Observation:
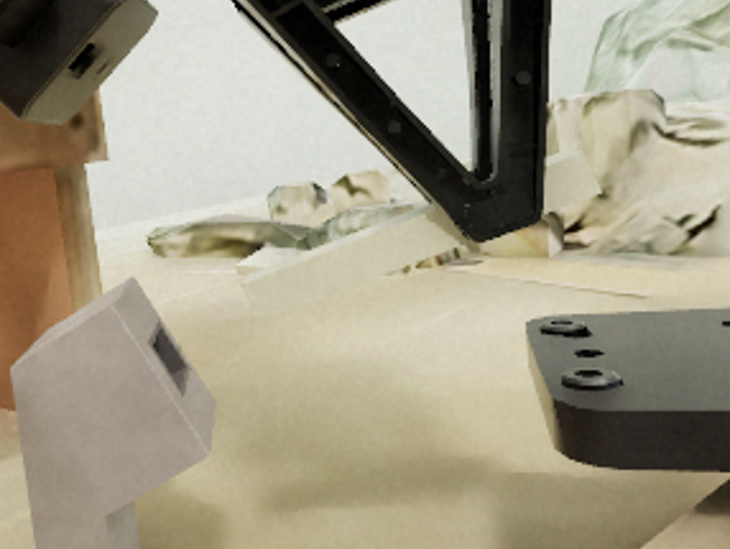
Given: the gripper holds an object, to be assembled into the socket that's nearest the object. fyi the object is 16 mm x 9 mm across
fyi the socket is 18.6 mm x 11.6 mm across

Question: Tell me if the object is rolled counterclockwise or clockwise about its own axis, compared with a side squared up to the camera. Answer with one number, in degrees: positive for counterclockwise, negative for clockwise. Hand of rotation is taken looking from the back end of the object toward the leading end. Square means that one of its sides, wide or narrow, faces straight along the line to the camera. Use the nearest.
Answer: 7
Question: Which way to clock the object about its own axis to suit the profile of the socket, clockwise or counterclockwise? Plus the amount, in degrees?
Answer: counterclockwise, 4°
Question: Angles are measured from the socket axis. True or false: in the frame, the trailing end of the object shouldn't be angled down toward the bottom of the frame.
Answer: True
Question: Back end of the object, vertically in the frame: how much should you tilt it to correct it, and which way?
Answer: 10°, up
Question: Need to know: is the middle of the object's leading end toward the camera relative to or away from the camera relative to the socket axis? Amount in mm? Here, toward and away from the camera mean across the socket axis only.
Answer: Hard to tell from this view: probably between 0.0 mm and 11.0 mm away. A closer look or another angle would help.
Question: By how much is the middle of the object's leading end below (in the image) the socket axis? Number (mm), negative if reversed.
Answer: -1.9
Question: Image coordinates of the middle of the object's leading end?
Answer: (251, 297)
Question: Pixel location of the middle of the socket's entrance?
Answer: (170, 356)
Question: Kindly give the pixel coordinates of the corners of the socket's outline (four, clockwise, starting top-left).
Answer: (160, 326), (186, 366), (180, 389), (152, 346)
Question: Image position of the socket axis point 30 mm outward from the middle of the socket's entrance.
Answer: (279, 290)
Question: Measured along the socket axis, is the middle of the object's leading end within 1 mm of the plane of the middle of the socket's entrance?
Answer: no
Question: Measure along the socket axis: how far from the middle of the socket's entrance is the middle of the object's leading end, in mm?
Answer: 23.2 mm
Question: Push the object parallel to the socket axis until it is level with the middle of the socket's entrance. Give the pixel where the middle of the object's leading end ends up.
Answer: (169, 348)
